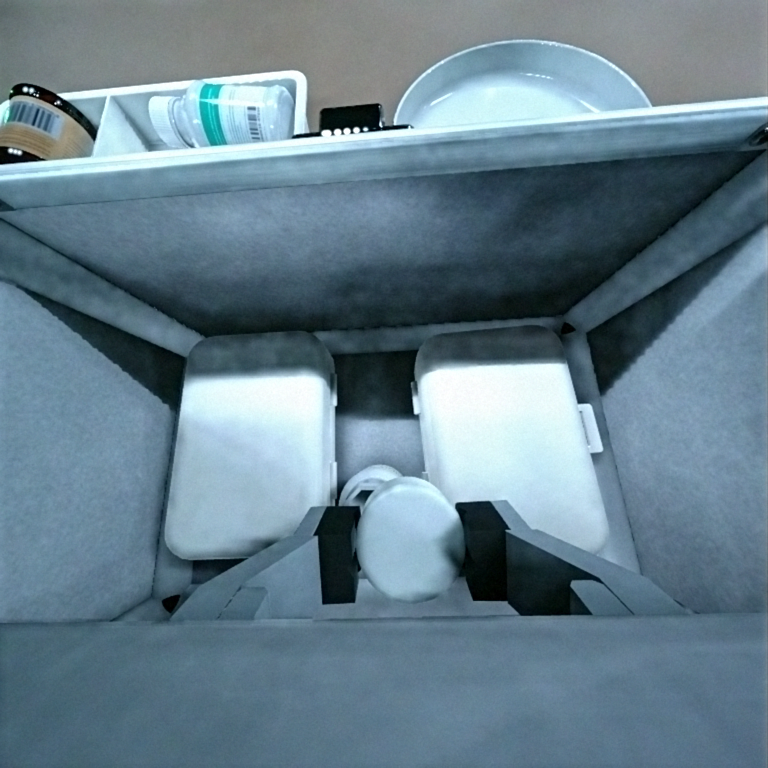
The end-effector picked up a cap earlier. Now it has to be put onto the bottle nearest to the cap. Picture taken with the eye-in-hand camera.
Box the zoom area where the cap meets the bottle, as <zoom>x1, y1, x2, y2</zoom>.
<zoom>300, 410, 530, 640</zoom>
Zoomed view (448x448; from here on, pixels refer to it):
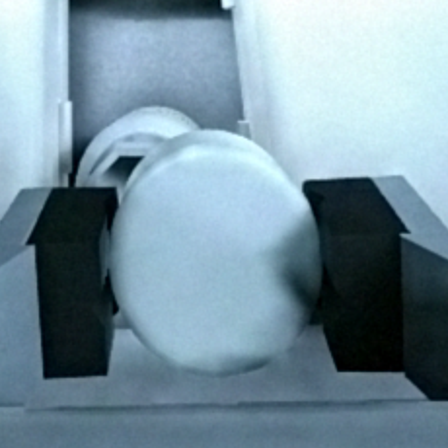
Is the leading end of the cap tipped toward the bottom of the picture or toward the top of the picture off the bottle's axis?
Up
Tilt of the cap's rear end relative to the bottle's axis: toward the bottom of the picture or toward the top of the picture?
Down
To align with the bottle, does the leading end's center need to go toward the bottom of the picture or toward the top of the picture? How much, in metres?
0.0019 m down
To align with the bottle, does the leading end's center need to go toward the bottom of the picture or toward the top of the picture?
Down
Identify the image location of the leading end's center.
(209, 224)
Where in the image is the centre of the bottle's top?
(139, 209)
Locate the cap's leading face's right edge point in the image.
(300, 225)
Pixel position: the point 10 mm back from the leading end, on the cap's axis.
(213, 247)
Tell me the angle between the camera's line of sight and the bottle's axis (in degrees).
14
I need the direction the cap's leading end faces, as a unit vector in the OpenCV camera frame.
[0.02, 0.19, 0.98]
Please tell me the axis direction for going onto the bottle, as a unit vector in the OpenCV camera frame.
[0.05, 0.23, 0.97]
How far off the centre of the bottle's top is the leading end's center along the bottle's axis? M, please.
Hard to tell when looking along the axis: about 0.0120 to 0.0240 m. A side view would help.
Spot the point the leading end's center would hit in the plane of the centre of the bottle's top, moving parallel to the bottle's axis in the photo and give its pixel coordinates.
(205, 200)
